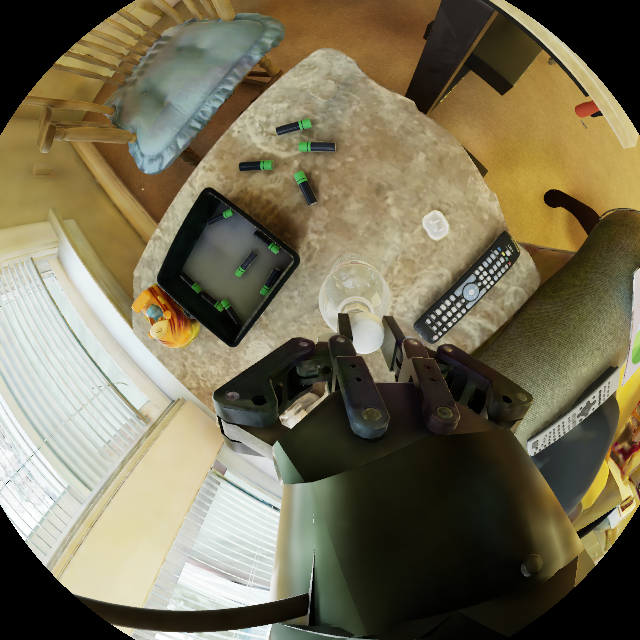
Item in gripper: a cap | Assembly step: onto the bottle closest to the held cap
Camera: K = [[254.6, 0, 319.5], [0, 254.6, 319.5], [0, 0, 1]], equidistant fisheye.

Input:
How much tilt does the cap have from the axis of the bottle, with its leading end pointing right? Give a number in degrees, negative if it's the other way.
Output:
-5.0

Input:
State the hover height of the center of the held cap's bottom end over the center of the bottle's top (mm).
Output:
5.2

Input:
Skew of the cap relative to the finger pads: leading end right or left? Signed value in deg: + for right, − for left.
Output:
0.0

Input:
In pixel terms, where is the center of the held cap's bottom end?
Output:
(363, 330)

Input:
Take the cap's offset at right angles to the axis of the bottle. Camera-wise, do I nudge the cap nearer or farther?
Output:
nearer

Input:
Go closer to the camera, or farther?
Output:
Closer.

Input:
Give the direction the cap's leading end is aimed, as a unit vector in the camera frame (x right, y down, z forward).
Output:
[0.02, -0.39, 0.92]

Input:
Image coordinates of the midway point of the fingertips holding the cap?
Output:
(363, 327)

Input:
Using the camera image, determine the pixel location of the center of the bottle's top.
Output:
(356, 321)

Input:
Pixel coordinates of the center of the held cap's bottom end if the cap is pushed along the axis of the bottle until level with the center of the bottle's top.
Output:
(363, 327)
